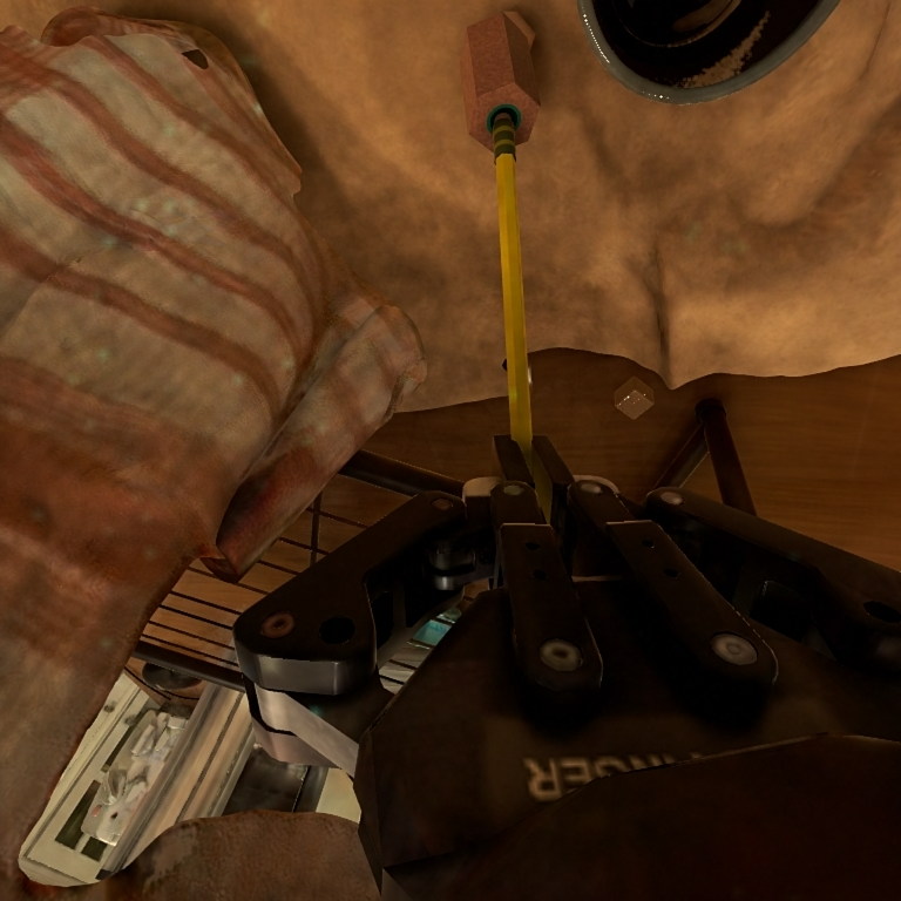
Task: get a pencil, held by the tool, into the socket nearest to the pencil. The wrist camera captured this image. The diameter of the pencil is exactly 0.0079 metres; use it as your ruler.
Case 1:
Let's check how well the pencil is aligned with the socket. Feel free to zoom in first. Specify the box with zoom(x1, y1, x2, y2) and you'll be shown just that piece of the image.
zoom(430, 70, 550, 190)
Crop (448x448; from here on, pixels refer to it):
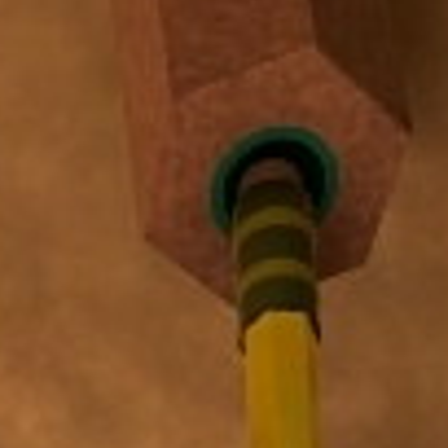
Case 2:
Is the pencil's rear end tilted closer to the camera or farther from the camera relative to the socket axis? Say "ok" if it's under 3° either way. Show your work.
Leading end at [270, 178]
20 mm back along its center line: [280, 358]
If it were straight, that would be at [294, 330]
The difference has a component of 25.7 px farther from the camera
At about 8.87 px/mm, that's 25.7 / 8.87 = 2.9 mm
Its rear end leans asin(2.9 / 20) = 8° that way, so its leading end points closer to the camera
=> farther
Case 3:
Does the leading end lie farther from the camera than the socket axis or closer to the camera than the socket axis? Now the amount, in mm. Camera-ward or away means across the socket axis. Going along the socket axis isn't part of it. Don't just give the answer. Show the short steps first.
Leading end at [270, 178], socket at [274, 189]
Gap along the axis ≈ 0.4 mm
Pushed straight in, it lands at [269, 175]
Its miss has a component of 14.7 px closer to the camera
Scale that way ≈ 9.39 px/mm
Offset = 14.7 / 9.39 = 1.6 mm
=> closer, 1.6 mm
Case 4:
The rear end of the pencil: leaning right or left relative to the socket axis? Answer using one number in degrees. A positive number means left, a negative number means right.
5
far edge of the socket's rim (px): [281, 235]
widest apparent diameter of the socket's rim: 110 px
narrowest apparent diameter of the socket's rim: 93 px
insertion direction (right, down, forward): [-0.08, -0.94, 0.34]
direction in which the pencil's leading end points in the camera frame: [-0.03, -0.98, 0.18]
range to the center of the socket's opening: 22.4 cm
